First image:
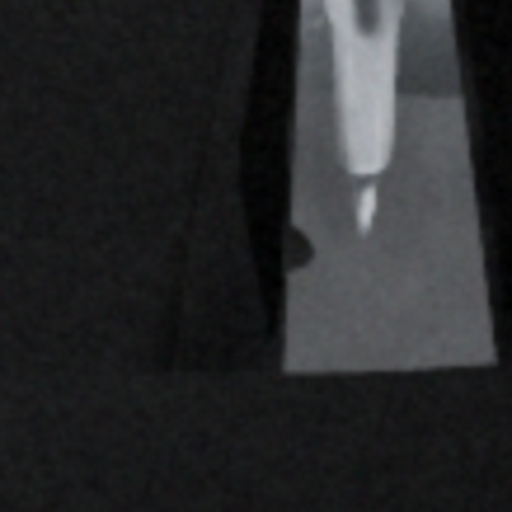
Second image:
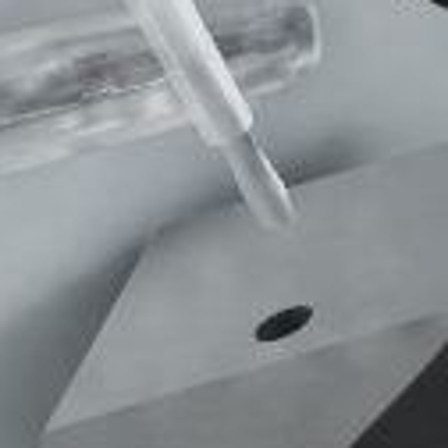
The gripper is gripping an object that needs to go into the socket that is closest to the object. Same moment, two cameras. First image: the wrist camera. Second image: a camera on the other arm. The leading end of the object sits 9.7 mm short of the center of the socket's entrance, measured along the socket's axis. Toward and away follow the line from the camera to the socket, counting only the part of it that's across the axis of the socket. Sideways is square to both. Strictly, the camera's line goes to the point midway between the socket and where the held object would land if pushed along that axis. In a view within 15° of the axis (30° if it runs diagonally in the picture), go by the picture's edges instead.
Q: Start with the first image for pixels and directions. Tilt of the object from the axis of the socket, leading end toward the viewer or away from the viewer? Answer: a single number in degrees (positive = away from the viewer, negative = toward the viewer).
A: 10
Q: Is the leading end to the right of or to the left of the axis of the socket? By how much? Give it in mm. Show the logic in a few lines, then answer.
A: Leading end at (363, 224), socket at (285, 247)
Gap along the axis ≈ 9.7 mm
Pushed straight in, it lands at (336, 258)
Its miss has a component of 47.4 px to the right
Scale that way ≈ 7.96 px/mm
Offset = 47.4 / 7.96 = 6.0 mm
=> right, 6.0 mm
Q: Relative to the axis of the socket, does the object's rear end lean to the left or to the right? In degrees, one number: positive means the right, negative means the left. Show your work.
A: Leading end at (363, 224)
30 mm back along its center line: (364, 90)
If it were straight, that would be at (462, 93)
The difference has a component of 82.5 px to the left
At about 9.32 px/mm, that's 82.5 / 9.32 = 8.9 mm
Its rear end leans asin(8.9 / 30) = 17° that way, so its leading end points to the right
=> -17
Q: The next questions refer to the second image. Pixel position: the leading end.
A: (281, 223)
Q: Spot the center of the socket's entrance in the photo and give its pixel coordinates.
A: (283, 323)
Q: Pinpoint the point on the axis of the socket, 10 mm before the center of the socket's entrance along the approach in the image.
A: (259, 249)
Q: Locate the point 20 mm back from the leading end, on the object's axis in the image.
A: (217, 108)
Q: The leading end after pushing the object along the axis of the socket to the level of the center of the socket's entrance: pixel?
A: (304, 293)
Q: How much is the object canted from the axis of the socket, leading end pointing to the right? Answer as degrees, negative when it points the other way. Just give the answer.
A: 8
